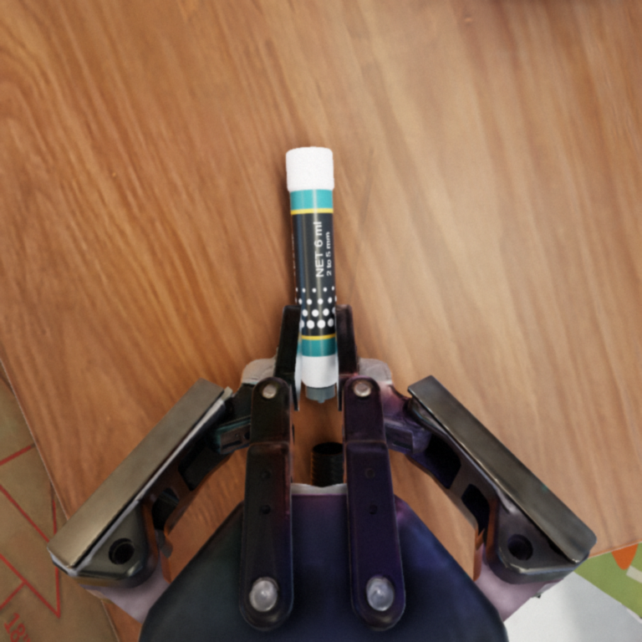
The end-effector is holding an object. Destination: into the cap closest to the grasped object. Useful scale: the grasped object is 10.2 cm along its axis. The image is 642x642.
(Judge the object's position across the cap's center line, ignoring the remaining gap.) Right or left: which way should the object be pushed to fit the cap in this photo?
It should be pushed to the right.
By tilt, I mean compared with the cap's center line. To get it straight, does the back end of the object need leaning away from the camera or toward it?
Away from the camera
